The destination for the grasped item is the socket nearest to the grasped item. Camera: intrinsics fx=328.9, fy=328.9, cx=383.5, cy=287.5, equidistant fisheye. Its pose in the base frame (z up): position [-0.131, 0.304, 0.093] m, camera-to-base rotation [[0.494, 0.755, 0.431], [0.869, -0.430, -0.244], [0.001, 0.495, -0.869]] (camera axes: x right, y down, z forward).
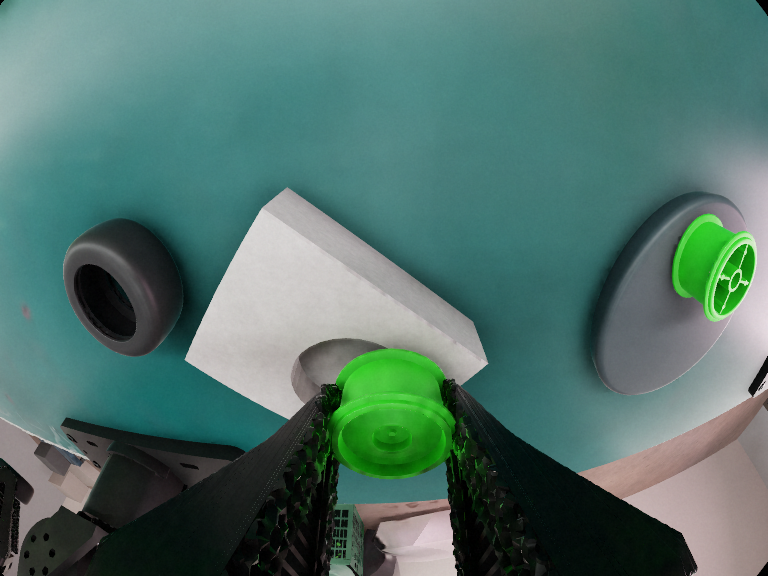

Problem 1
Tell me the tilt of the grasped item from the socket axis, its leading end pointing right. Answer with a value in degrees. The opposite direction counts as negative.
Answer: 1.0
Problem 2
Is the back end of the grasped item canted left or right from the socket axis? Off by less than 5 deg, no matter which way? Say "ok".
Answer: ok
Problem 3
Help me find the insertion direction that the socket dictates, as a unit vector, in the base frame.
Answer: [0.00, 0.00, -1.00]
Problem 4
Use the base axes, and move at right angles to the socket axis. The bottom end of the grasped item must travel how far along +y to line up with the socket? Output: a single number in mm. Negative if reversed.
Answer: -10.7
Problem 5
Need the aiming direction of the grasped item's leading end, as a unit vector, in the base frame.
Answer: [0.11, -0.05, -0.99]
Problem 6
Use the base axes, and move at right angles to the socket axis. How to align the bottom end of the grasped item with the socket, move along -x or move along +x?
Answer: -x
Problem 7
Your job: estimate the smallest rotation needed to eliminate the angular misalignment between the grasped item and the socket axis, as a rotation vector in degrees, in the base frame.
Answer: [3, 6, 0]
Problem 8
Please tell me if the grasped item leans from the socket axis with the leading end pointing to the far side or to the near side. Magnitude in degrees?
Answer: 7.0 deg to the far side
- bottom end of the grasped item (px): (391, 392)
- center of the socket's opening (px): (351, 386)
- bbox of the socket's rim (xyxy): [290, 338, 413, 422]
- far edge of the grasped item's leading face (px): (388, 429)
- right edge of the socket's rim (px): (413, 388)
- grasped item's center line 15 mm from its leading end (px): (391, 427)
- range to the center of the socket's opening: 10.4 cm
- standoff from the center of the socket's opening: 2.4 mm
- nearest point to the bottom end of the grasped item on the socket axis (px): (350, 391)
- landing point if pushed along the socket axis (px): (391, 386)
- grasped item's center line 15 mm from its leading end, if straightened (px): (392, 432)
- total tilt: 7.1 deg
